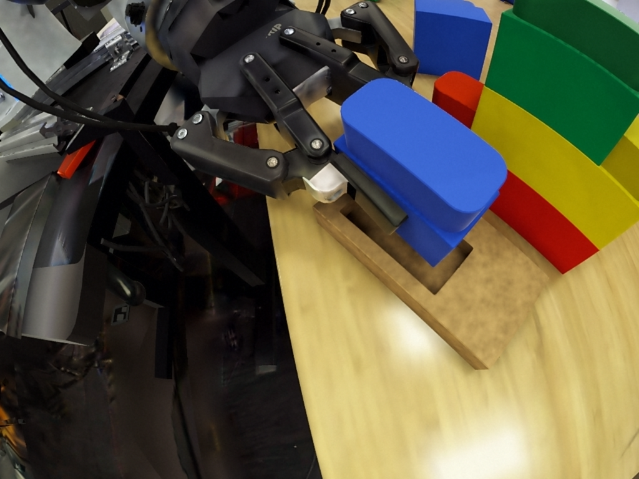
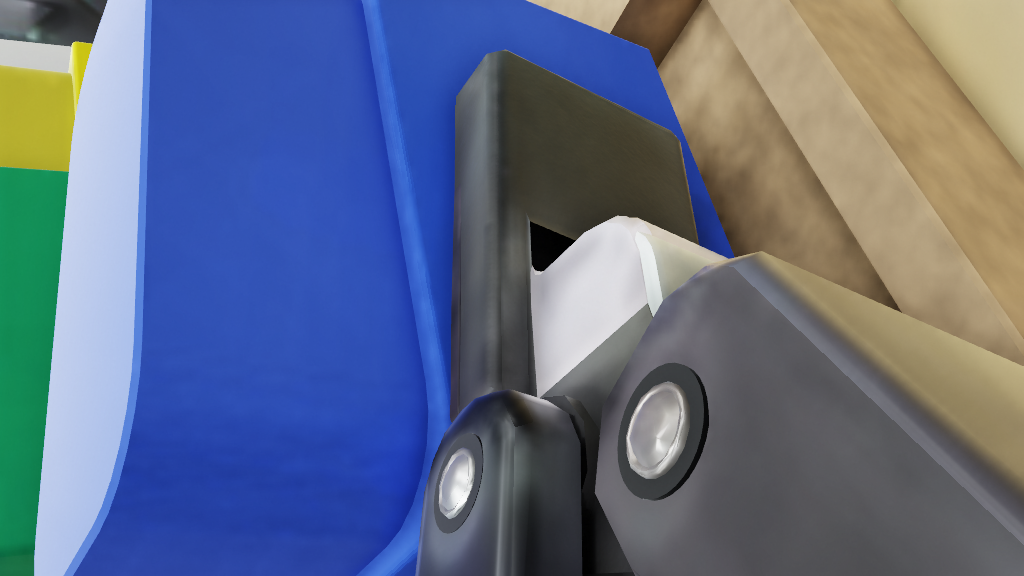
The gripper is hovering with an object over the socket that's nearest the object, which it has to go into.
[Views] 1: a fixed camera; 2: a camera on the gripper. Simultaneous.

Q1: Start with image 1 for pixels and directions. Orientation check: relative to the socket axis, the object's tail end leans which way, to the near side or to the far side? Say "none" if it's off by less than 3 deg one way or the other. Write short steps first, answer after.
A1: Leading end at (407, 202)
50 mm back along its center line: (420, 147)
If it were straight, that would be at (420, 130)
The difference has a component of 15.4 px to the near side
At about 1.92 px/mm, that's 15.4 / 1.92 = 8.0 mm
Its tail end leans asin(8.0 / 50) = 9° that way, so its leading end points to the far side
Answer: near side
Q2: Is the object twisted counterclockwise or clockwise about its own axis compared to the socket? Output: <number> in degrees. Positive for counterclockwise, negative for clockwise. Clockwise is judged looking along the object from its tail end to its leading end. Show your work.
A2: Across its leading end, its midline runs from (363, 164) to (454, 245)
Matched to the socket, that would run from (362, 165) to (455, 244)
So it's rolled about 1° clockwise
Answer: -1
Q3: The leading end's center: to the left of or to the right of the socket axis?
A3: left
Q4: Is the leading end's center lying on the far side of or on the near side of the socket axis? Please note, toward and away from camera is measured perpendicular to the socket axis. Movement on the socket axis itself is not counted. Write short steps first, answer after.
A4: Image 1: leading end at (407, 202), socket at (406, 229)
Image 2: leading end at (640, 331), socket at (699, 230)
Let g be the gap along the axis, d the offset away from image 1's camera, and s the offset to the right in image 1
s ≈ -2.5 mm
In image 1 it looks 13.1 mm out along the axis: 0.47 g + 0.88 d + 0.02 s = 13.1
In image 2 it looks 5.7 mm out along the axis: 0.77 g + 0.2 d + 0.61 s = 5.7
Solving: g = 6.4 mm, d = 11.5 mm
Answer: far side
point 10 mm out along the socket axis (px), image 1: (409, 219)
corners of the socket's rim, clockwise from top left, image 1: (338, 211), (380, 174), (474, 248), (434, 295)
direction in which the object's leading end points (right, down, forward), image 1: [0.19, 0.27, 0.95]
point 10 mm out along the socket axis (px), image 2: (627, 225)
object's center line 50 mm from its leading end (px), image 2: (195, 240)
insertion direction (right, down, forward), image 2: [0.87, 0.03, 0.49]
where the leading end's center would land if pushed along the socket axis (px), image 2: (684, 331)
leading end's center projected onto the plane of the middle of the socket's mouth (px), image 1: (406, 209)
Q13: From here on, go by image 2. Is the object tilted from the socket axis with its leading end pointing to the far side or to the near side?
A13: far side
